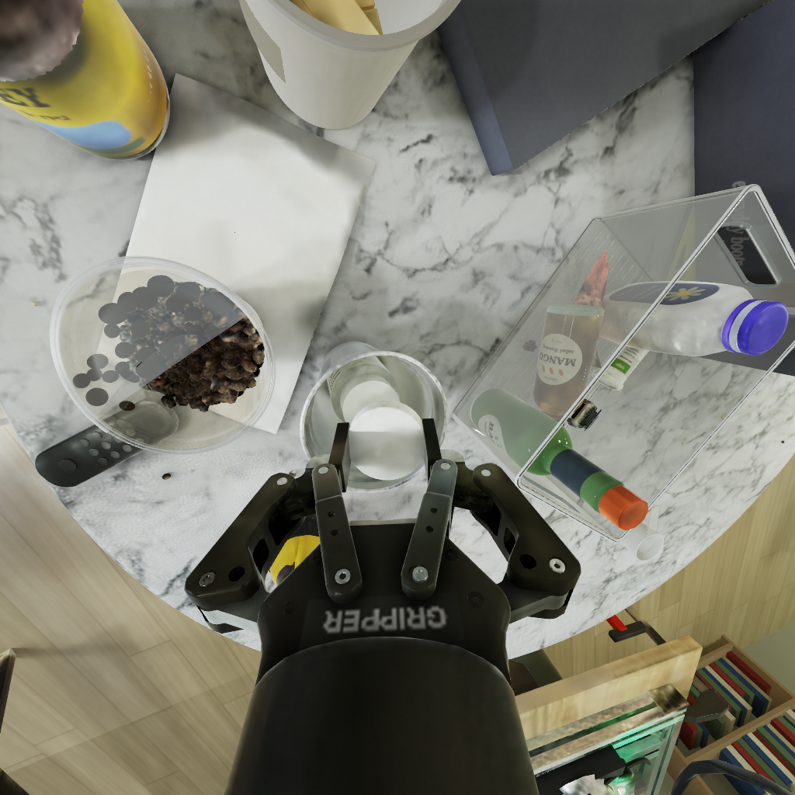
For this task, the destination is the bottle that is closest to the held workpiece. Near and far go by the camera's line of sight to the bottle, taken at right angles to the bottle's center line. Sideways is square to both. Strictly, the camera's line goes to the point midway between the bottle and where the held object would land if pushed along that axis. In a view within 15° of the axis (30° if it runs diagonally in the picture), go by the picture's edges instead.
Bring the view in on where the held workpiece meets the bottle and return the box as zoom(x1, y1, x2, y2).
zoom(310, 360, 460, 510)
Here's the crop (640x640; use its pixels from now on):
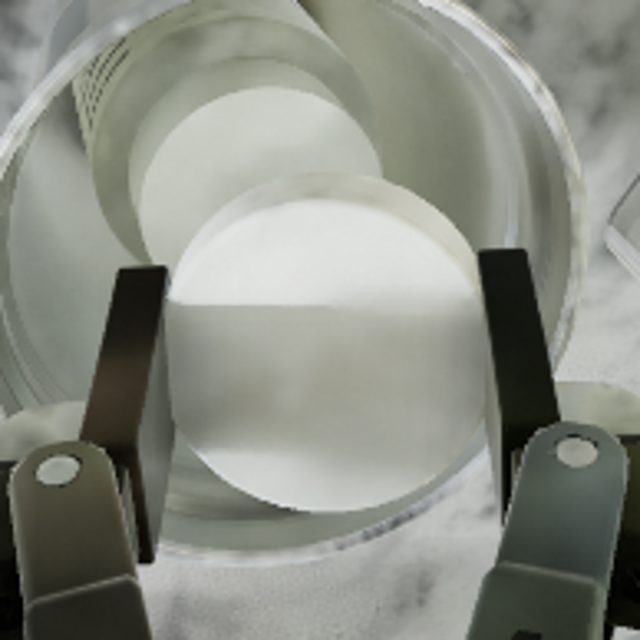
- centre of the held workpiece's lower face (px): (329, 325)
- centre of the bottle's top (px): (264, 206)
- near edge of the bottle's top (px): (211, 100)
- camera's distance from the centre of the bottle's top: 23.6 cm
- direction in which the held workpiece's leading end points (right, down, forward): [0.01, -0.29, 0.96]
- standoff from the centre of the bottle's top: 34 mm
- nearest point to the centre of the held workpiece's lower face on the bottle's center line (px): (307, 292)
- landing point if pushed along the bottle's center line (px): (284, 236)
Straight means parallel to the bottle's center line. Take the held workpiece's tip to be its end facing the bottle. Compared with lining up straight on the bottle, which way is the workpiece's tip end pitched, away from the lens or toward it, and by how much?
Away from the lens, 9.1°
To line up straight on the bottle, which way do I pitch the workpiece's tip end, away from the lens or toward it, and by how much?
Toward the lens, 9.1°
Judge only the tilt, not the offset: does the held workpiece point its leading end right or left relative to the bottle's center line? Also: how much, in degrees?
12.4° right
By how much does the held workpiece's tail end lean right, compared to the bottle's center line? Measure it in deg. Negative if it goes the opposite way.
-12.4
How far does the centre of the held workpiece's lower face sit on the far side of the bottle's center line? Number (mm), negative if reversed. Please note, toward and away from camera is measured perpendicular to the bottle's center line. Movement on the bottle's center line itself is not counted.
6
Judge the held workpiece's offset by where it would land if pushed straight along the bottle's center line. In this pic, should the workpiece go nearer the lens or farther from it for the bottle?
Nearer
